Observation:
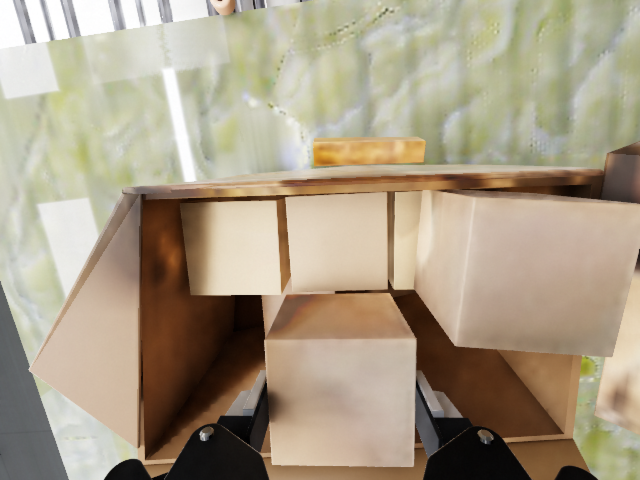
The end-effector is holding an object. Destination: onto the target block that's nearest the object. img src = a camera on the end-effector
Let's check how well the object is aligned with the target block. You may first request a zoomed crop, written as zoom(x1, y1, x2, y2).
zoom(180, 210, 450, 480)
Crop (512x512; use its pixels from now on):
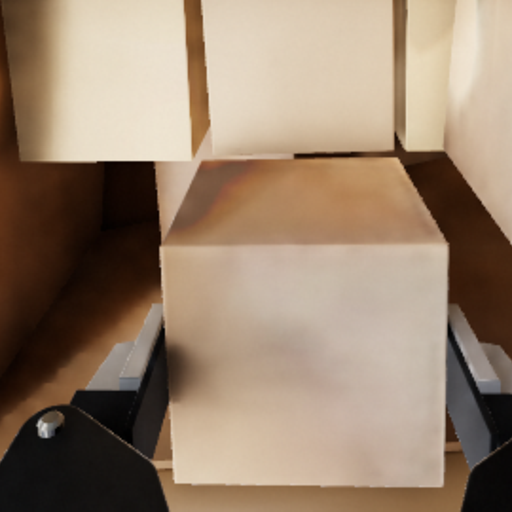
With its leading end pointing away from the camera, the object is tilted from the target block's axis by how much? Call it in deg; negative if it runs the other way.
3
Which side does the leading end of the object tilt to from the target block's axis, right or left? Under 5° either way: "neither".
neither
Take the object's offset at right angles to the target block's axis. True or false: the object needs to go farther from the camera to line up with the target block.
True
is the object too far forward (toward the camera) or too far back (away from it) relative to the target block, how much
too far forward, 7 mm
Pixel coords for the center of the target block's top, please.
(225, 183)
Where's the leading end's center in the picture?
(300, 246)
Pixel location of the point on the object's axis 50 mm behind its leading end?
(304, 354)
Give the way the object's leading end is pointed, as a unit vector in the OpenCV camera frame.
[0.04, -0.15, 0.99]
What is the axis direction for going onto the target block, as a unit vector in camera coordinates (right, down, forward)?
[0.06, -0.20, 0.98]
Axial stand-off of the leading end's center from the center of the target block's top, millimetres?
50 mm
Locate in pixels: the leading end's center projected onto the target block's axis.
(204, 249)
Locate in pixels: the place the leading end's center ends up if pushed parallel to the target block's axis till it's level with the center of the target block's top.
(300, 179)
